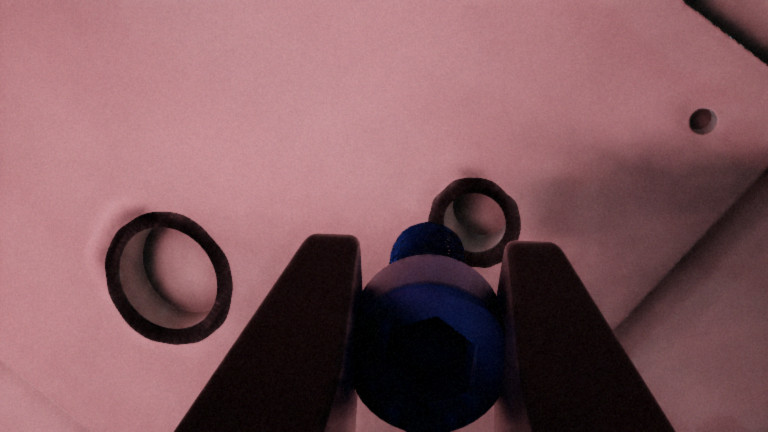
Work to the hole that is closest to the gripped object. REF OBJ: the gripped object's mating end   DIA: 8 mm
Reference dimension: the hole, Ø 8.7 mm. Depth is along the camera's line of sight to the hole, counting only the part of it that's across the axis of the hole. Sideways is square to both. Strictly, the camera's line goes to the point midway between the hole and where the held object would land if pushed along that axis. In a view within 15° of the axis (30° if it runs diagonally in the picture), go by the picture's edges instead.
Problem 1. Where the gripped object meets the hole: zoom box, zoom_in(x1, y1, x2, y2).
zoom_in(260, 50, 620, 410)
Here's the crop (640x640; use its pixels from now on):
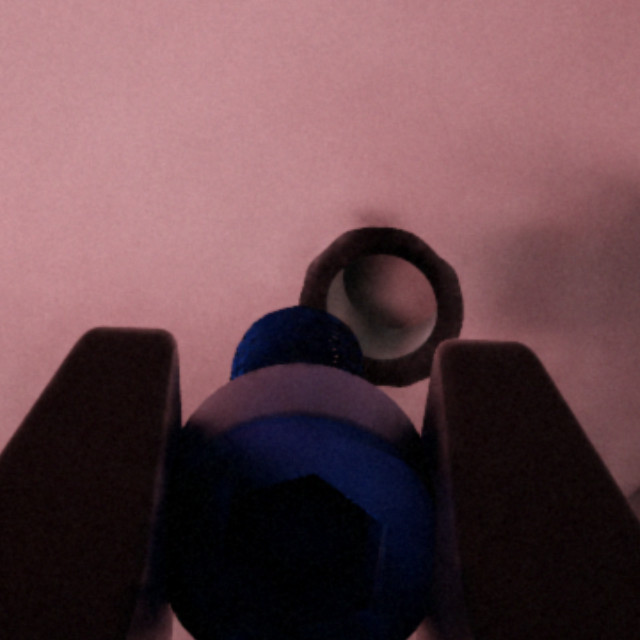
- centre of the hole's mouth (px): (380, 308)
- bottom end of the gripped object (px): (298, 366)
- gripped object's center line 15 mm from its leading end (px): (298, 450)
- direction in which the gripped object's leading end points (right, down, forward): [0.05, -0.24, 0.97]
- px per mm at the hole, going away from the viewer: 12.1
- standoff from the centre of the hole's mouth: 26.4 mm
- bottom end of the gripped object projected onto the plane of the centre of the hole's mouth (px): (355, 269)

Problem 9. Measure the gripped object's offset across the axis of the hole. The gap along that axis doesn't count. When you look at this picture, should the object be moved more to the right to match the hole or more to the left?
right

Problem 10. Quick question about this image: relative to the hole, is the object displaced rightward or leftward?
It's displaced leftward.

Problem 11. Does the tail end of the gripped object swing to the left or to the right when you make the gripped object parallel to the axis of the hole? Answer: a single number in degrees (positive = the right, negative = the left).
-9

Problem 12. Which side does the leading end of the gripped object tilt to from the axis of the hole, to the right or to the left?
left

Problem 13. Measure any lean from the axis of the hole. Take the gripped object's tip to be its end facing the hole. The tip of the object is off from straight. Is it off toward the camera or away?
away

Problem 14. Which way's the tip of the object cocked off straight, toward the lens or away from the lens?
Away

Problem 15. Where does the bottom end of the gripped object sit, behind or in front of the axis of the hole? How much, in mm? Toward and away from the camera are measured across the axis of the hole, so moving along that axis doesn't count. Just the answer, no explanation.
in front, 2.0 mm

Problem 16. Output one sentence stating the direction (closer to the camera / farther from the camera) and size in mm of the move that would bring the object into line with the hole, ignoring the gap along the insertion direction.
Move it 2.0 mm farther from the camera.
